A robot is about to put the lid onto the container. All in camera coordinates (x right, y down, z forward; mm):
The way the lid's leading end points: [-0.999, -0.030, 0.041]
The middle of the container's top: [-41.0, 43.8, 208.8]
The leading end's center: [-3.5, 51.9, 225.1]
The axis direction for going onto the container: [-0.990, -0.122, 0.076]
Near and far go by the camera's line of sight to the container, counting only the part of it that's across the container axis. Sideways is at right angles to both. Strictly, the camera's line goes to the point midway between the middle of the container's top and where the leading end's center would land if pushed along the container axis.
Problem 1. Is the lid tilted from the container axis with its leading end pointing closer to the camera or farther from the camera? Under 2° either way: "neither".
neither

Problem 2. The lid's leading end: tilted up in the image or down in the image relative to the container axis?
down

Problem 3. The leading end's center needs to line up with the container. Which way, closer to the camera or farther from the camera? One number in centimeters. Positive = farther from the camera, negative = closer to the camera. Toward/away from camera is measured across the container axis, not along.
-1.95

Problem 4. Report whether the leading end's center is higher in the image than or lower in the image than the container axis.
higher
